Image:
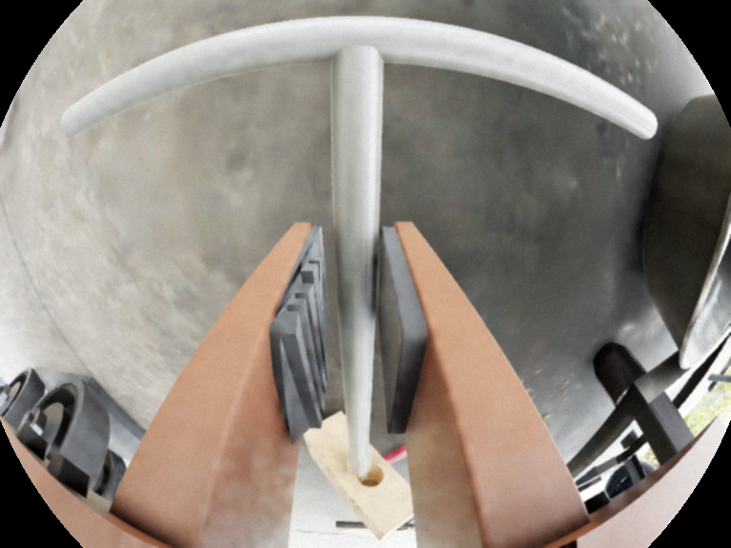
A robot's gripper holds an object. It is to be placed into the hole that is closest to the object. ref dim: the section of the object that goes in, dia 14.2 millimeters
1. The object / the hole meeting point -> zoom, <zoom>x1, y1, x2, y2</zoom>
<zoom>310, 420, 410, 520</zoom>
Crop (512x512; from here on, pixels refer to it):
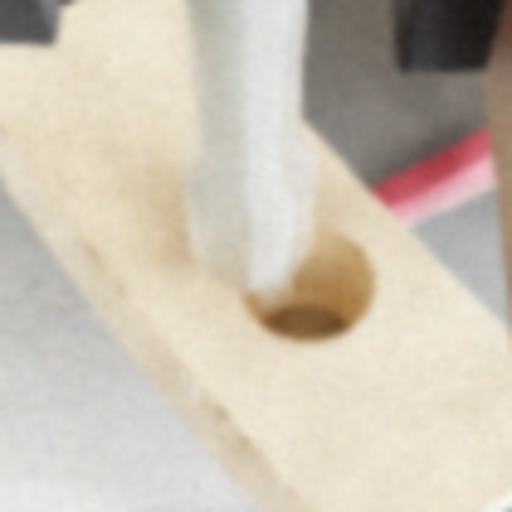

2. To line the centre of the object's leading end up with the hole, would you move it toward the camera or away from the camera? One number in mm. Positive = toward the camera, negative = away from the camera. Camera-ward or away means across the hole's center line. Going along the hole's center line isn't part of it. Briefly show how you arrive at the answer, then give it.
Leading end at (249, 239), hole at (308, 282)
Gap along the axis ≈ 4.7 mm
Pushed straight in, it lands at (250, 251)
Its miss has a component of 30.9 px away from the camera
Scale that way ≈ 6.9 px/mm
Offset = 30.9 / 6.9 = 4.5 mm
So: +4.5

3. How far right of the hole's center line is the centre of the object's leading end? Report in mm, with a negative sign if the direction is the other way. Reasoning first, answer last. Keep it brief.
Leading end at (249, 239), hole at (308, 282)
Gap along the axis ≈ 4.7 mm
Pushed straight in, it lands at (250, 251)
Its miss has a component of 58.0 px left
Scale that way ≈ 8.06 px/mm
Offset = 58.0 / 8.06 = 7.2 mm
So: -7.2

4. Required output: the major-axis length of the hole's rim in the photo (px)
136 px

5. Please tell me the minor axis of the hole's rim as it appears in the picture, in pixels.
116 px

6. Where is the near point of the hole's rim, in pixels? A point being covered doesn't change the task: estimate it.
(308, 342)

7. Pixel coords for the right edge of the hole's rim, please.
(376, 282)

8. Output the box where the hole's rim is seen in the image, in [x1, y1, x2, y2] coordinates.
[240, 225, 375, 341]

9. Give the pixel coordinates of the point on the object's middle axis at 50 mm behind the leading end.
(246, 85)

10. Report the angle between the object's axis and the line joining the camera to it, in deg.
18 deg
